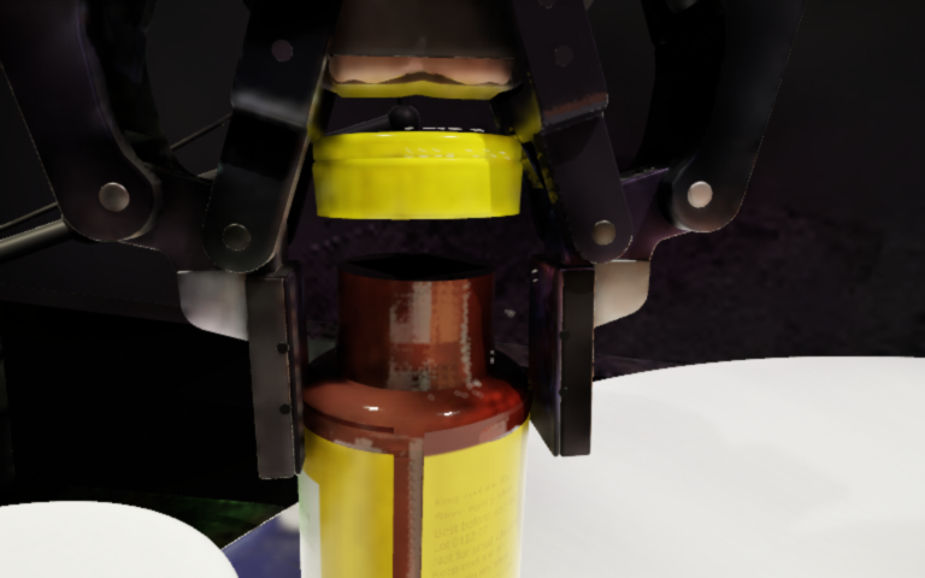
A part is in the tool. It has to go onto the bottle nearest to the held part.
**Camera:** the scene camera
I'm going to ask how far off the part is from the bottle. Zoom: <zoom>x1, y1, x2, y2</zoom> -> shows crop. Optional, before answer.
<zoom>260, 60, 590, 390</zoom>
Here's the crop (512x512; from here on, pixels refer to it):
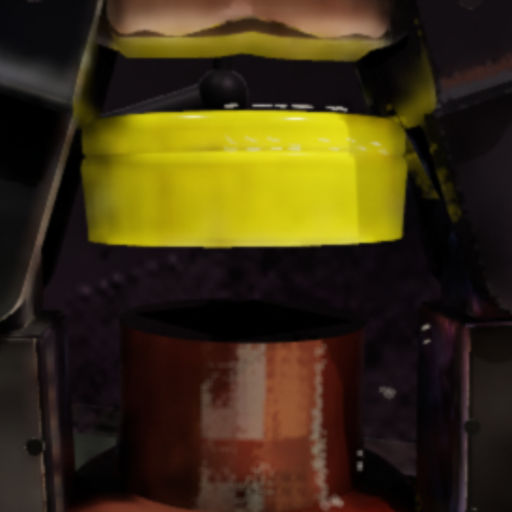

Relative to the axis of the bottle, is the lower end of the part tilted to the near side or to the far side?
Near side

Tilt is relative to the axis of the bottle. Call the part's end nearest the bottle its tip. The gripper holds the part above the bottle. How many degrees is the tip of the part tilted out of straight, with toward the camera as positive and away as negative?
+2°

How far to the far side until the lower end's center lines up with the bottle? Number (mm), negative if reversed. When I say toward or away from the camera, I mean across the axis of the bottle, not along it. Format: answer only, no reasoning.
1.8

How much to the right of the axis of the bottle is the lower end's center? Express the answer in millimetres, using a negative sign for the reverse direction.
0.3

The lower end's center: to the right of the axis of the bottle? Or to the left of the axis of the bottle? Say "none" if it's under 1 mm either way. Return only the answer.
none

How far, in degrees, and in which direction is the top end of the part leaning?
2° to the left

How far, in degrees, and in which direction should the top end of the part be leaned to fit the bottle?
2° to the right

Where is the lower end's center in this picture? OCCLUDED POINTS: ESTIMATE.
(247, 237)

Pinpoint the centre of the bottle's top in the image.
(243, 317)

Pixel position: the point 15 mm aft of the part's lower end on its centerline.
(245, 116)

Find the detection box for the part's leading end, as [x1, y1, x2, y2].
[89, 229, 402, 246]

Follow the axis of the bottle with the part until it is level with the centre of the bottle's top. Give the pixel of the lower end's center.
(246, 320)

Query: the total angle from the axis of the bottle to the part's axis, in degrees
3 deg
